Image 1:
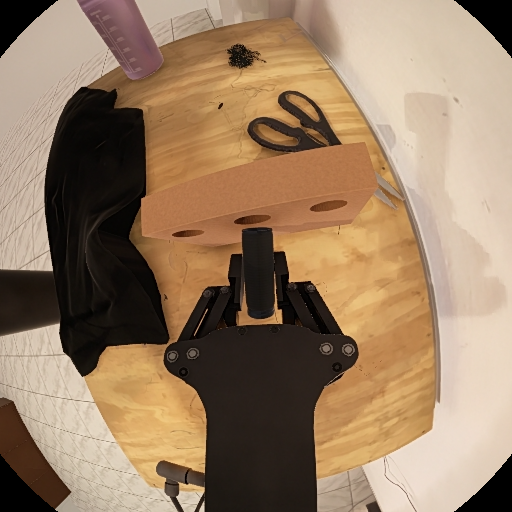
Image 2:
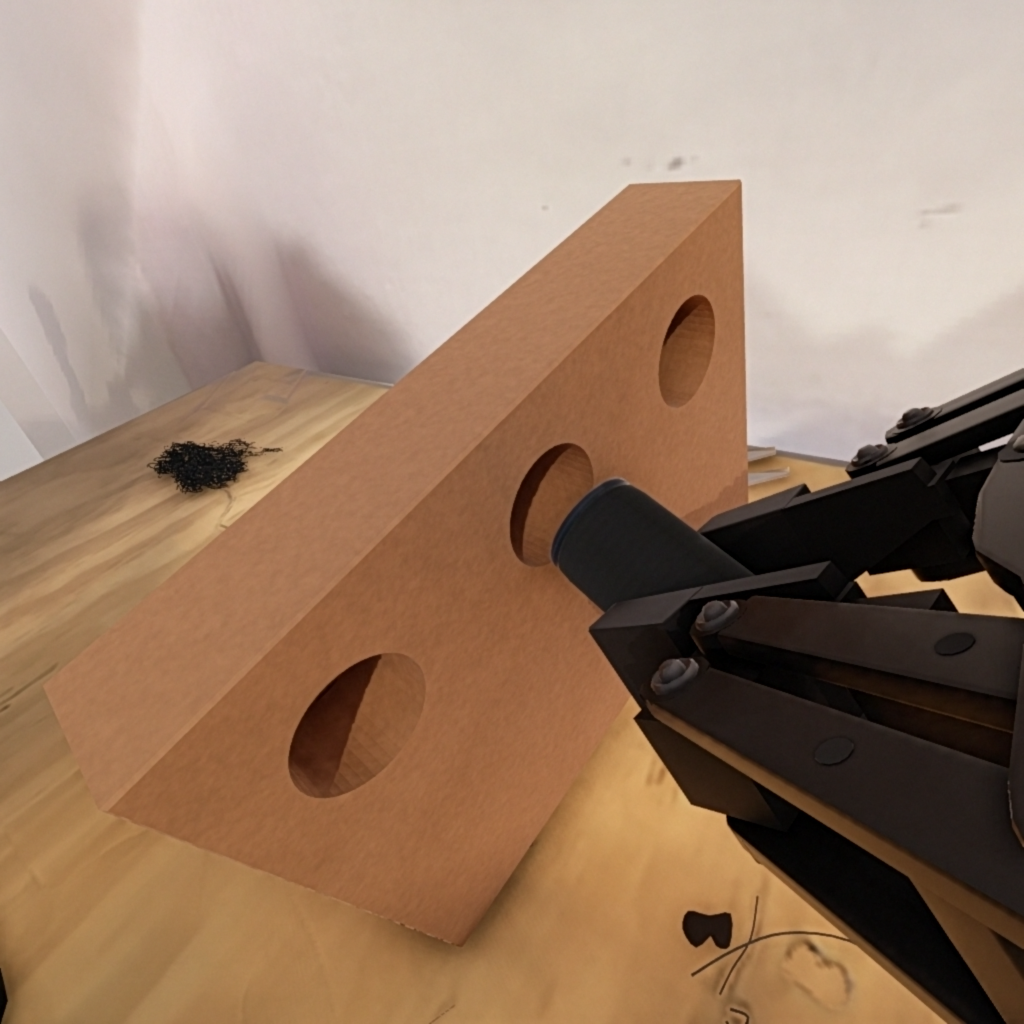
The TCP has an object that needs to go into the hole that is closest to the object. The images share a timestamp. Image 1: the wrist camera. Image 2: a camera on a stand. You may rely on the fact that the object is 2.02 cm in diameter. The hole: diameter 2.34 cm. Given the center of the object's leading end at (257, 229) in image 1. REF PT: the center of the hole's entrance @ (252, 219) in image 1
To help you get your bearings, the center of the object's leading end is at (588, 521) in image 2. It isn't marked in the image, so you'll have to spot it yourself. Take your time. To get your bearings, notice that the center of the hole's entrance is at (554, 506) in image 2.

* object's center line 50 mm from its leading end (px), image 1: (260, 301)
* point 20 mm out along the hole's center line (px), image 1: (256, 251)
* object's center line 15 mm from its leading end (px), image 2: (653, 575)
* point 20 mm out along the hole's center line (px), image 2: (651, 545)
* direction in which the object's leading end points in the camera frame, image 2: [-0.67, -0.59, 0.45]
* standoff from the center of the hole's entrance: 5.8 mm
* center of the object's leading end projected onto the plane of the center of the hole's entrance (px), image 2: (562, 511)
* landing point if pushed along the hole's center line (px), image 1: (255, 220)

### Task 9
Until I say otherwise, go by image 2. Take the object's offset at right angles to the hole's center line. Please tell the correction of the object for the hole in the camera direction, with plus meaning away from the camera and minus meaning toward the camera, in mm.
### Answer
-3.2 mm

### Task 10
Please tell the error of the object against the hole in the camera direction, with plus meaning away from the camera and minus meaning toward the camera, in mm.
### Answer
+3.2 mm

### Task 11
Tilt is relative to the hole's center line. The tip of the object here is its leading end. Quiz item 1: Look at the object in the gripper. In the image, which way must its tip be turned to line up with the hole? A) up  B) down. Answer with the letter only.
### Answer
B

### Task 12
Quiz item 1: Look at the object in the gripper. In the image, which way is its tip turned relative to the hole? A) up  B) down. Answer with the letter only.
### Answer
A

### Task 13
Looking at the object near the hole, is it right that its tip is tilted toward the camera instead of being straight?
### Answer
Yes

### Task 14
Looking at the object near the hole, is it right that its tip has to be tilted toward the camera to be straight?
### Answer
No

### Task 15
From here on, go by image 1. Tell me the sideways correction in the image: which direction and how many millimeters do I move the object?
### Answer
Left, 2.1 mm
